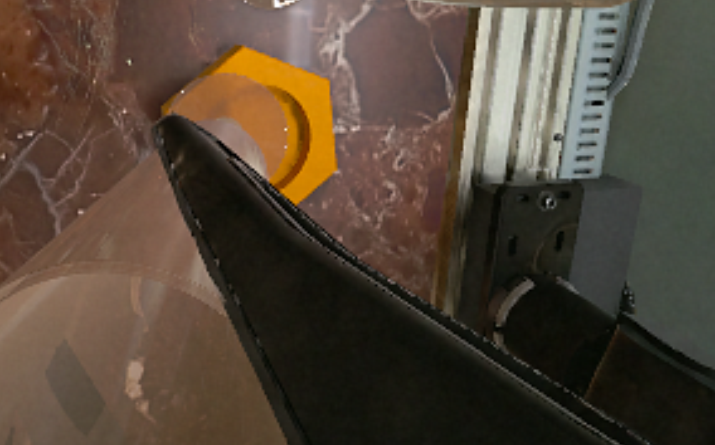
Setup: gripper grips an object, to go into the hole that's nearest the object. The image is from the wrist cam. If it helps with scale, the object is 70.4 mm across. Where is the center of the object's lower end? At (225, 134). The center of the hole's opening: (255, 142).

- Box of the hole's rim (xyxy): [197, 84, 310, 199]
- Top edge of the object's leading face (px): (226, 73)
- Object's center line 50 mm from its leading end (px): (220, 149)
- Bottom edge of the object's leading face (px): (224, 195)
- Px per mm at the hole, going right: 1.5
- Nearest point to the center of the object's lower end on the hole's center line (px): (267, 152)
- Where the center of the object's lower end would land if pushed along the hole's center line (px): (216, 126)
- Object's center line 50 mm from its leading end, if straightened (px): (254, 162)

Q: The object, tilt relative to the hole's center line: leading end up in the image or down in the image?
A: Down

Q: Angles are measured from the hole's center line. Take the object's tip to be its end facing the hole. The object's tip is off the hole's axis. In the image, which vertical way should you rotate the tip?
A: Up

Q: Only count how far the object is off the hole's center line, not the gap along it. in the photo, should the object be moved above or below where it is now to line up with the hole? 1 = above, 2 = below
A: 2

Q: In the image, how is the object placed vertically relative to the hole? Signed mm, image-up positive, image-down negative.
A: +12.5 mm
